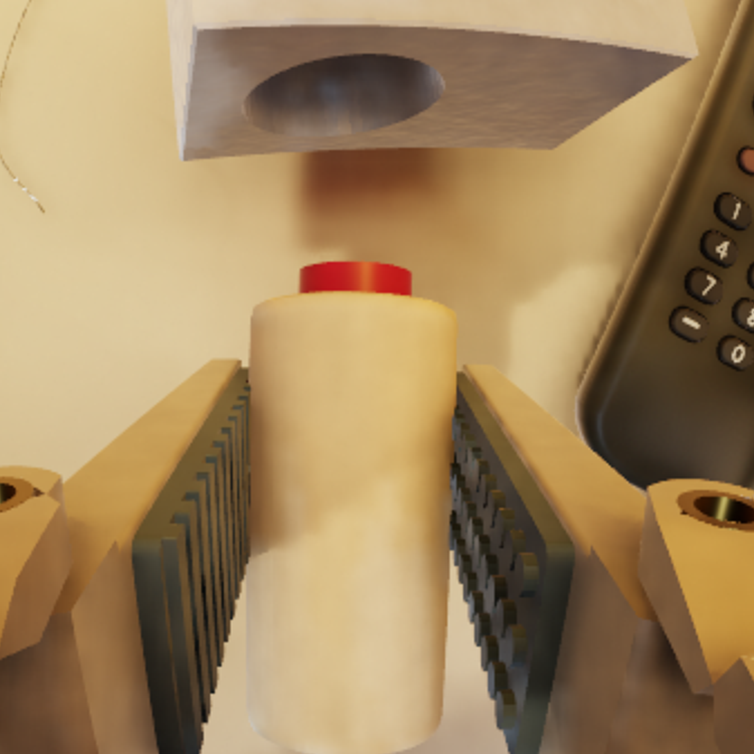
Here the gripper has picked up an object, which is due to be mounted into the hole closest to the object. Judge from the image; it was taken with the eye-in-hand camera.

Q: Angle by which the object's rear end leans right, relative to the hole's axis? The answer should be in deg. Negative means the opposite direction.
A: -9
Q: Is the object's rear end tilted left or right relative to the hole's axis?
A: left
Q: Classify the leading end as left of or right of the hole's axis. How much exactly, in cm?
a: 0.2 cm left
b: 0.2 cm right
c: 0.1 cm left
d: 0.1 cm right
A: a
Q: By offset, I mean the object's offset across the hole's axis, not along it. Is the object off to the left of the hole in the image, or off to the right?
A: It's off to the left.
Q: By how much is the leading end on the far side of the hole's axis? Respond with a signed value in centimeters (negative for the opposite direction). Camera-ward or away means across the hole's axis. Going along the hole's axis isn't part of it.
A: -0.2
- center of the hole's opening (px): x=343, y=99
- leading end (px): x=355, y=273
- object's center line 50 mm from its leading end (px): x=345, y=670
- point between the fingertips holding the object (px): x=350, y=439
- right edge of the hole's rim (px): x=444, y=88
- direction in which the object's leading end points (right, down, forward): [0.03, -0.99, -0.10]
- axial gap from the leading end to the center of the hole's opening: 2.4 cm
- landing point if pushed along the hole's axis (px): x=330, y=95
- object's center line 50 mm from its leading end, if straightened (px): x=408, y=664
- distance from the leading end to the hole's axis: 0.3 cm
